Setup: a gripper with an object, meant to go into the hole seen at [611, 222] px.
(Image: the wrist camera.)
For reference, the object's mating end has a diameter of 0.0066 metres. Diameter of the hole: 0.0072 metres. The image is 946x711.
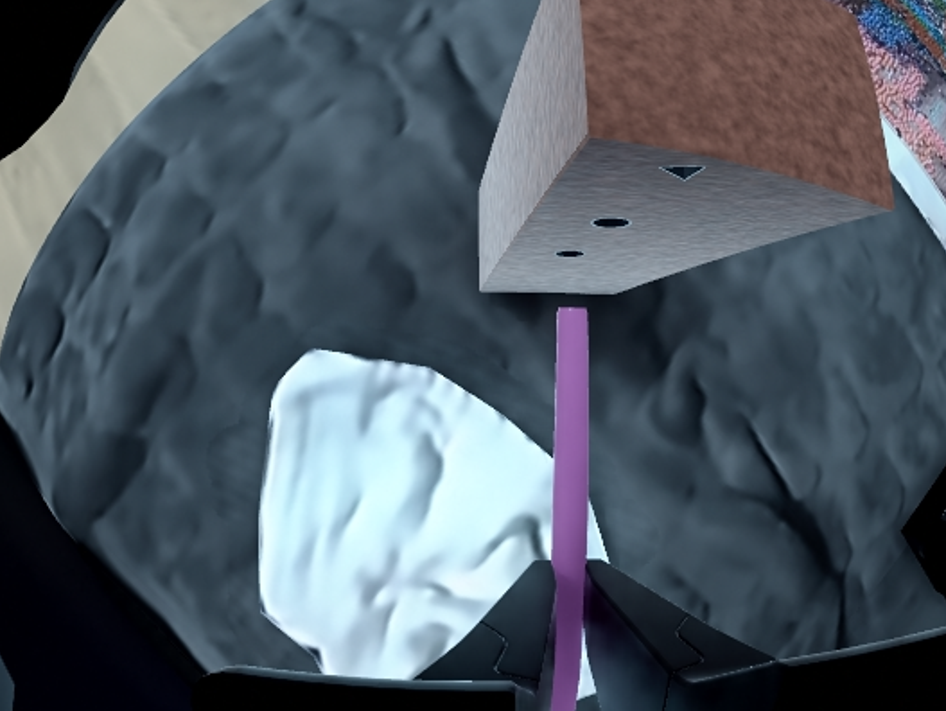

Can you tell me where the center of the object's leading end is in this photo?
x=572, y=307
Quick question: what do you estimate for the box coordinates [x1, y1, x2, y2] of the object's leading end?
[557, 307, 587, 308]
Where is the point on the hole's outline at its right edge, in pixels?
x=629, y=223
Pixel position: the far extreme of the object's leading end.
x=572, y=307
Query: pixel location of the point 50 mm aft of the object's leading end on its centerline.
x=568, y=562
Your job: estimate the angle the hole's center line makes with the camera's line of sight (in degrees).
74 degrees
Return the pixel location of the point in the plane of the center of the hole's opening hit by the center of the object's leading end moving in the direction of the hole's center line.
x=570, y=211
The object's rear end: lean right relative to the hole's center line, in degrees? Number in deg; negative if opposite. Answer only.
-1
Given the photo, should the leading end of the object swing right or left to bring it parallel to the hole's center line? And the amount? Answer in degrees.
Left, 1 degree
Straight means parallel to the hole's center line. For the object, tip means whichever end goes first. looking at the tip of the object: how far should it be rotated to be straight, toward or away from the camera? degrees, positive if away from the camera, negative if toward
+6°
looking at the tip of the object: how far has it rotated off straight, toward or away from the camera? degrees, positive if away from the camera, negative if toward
-6°
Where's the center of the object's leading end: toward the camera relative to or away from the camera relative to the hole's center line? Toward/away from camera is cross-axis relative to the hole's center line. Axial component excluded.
Toward
